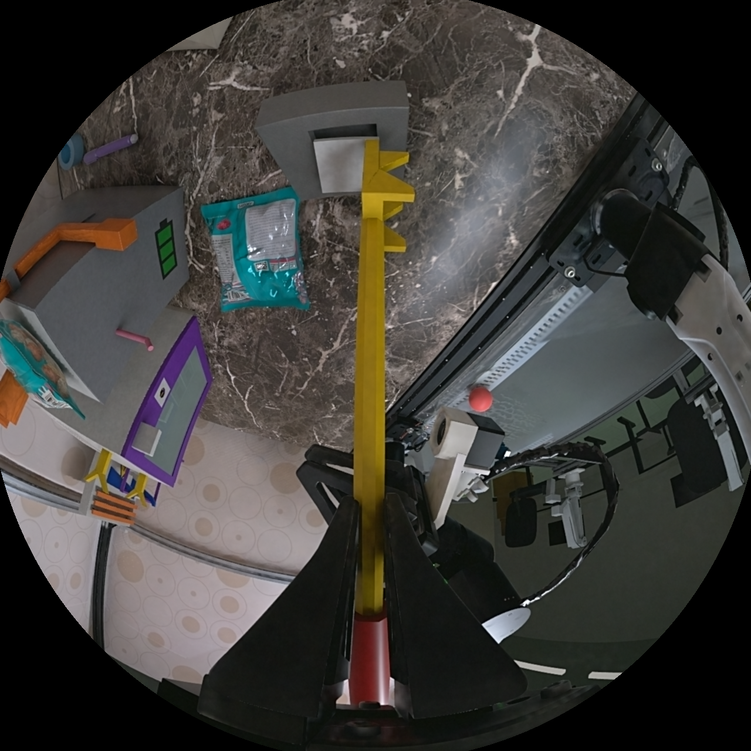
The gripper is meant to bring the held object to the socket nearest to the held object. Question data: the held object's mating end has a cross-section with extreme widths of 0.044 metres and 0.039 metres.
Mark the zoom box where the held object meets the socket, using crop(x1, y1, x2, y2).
crop(180, 70, 490, 380)
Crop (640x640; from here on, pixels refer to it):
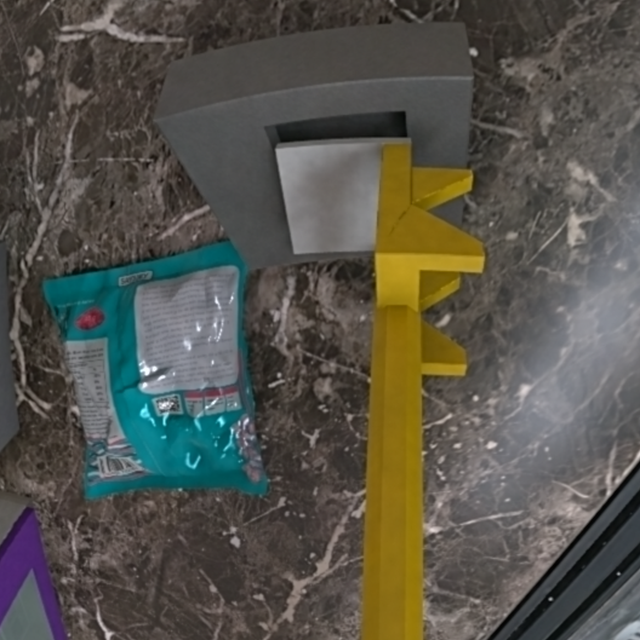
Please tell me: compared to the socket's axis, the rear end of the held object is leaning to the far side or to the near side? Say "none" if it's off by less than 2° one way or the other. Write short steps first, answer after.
If it were straight, the held object would be seen about 51° from end-on
It's seen about 32° from end-on
Its rear end leans 51 - 32 = 19° to the near side, so its leading end points to the far side
Answer: near side
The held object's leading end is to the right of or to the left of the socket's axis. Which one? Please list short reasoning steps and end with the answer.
Leading end at (347, 195), socket at (343, 163)
Gap along the axis ≈ 10.2 mm
Pushed straight in, it lands at (348, 173)
Its miss has a component of 4.3 px right
Scale that way ≈ 3.15 px/mm
Offset = 4.3 / 3.15 = 1.4 mm
Answer: right
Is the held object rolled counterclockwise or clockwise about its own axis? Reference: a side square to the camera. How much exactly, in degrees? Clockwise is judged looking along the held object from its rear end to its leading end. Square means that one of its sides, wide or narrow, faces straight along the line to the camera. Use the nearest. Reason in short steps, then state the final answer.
Across its leading end, its midline runs from (286, 198) to (409, 194)
Square to the camera, that would run from (286, 190) to (408, 202)
So it's rolled about 10° counterclockwise
Answer: counterclockwise, 10°
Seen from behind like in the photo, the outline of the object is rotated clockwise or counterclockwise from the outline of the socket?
clockwise
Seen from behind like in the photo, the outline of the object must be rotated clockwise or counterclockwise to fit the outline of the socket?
counterclockwise
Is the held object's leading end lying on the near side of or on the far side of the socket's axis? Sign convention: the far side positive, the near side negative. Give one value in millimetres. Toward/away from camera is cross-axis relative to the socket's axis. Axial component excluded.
5.4
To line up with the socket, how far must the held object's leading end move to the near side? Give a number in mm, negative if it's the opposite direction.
5.4
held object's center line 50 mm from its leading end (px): (334, 290)
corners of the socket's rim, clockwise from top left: (263, 126), (405, 110), (411, 199), (295, 208)
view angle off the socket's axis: 47°
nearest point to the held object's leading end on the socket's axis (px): (343, 184)
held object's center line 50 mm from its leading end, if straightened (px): (346, 324)
